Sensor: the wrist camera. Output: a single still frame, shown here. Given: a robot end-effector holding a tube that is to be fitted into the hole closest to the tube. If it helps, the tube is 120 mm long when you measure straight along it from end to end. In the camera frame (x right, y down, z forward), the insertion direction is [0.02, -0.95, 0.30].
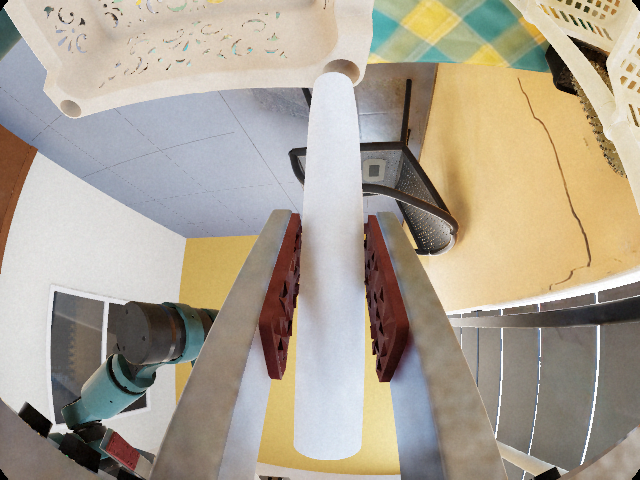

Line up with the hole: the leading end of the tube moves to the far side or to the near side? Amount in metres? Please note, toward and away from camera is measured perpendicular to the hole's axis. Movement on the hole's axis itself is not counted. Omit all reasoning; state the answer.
0.0040 m to the far side
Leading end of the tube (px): (333, 86)
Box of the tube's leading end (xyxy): [313, 71, 352, 99]
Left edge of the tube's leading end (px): (313, 86)
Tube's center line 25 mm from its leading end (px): (333, 133)
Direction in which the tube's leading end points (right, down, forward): [0.03, -0.95, 0.30]
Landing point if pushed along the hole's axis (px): (333, 66)
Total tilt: 0.3 degrees
